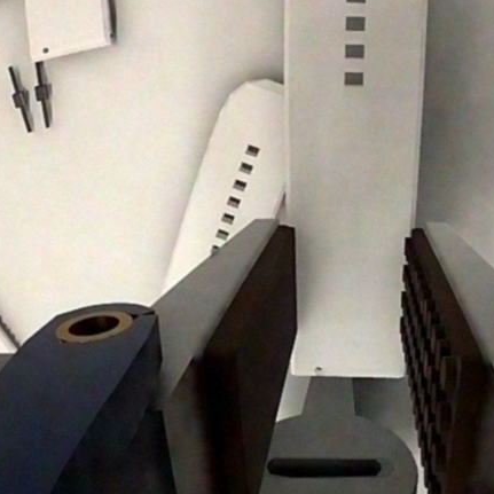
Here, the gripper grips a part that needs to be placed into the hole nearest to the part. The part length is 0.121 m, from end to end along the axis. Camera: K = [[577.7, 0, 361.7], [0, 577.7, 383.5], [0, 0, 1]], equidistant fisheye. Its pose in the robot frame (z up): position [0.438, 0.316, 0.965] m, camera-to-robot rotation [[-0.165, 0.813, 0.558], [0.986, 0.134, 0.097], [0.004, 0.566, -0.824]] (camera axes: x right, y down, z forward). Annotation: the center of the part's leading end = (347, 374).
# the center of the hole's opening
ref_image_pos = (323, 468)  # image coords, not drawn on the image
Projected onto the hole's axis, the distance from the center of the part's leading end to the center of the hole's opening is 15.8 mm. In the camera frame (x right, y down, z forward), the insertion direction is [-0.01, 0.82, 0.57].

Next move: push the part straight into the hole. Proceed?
No. Move the part 5.0 mm left and 9.6 mm toward the camera. Then push it straight in.
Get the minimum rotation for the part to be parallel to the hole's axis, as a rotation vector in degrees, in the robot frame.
[0, 0, 1]
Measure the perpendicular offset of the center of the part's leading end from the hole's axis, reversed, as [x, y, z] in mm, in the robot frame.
[0.7, -4.5, 9.8]
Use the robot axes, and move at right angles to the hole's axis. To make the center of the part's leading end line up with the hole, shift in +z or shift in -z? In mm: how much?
9.8 mm +z
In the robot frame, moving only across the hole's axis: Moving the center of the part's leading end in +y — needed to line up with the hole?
no
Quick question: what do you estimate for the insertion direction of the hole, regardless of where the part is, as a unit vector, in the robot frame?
[0.99, 0.15, 0.00]
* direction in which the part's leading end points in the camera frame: [-0.03, 0.82, 0.57]
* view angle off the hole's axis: 47.2°
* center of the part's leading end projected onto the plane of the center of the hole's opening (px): (347, 437)
